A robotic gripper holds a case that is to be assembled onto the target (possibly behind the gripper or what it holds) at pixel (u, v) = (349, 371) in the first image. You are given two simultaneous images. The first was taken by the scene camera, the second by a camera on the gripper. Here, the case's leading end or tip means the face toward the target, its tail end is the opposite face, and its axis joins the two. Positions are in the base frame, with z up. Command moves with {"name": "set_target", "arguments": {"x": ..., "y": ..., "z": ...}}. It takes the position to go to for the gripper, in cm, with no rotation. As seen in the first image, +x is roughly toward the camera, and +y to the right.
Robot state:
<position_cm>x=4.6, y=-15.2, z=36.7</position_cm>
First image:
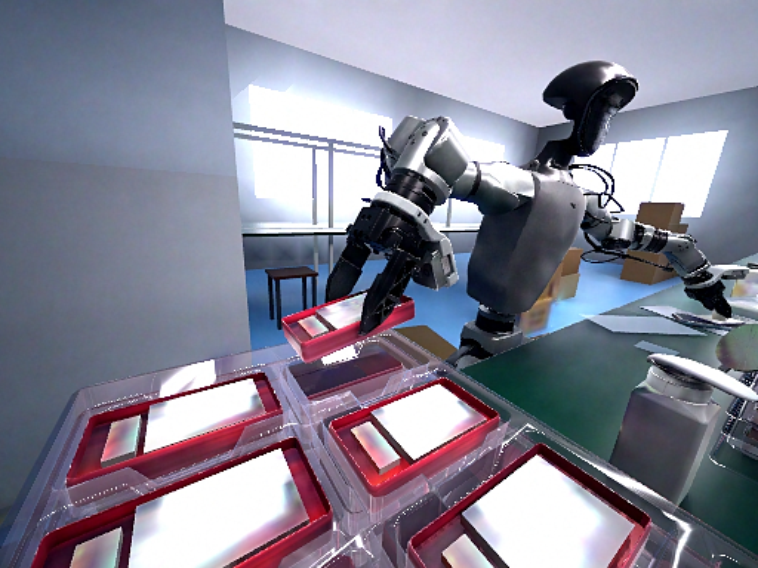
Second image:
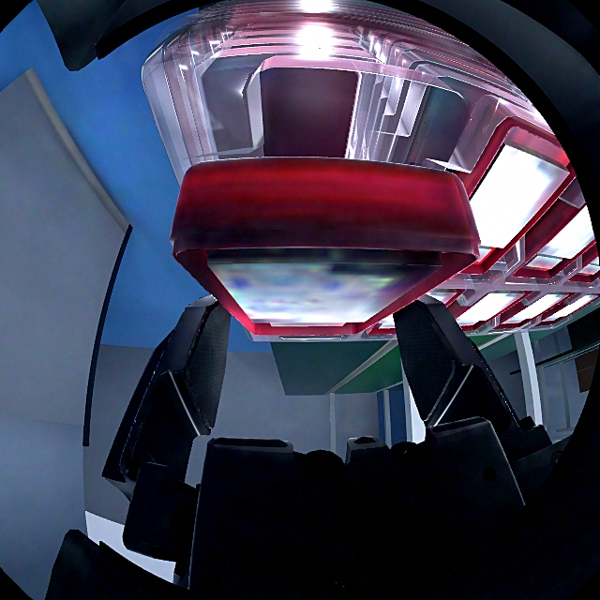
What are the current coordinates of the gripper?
x=4.6, y=-15.2, z=36.7
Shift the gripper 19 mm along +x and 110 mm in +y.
{"name": "set_target", "arguments": {"x": 6.5, "y": -4.2, "z": 36.7}}
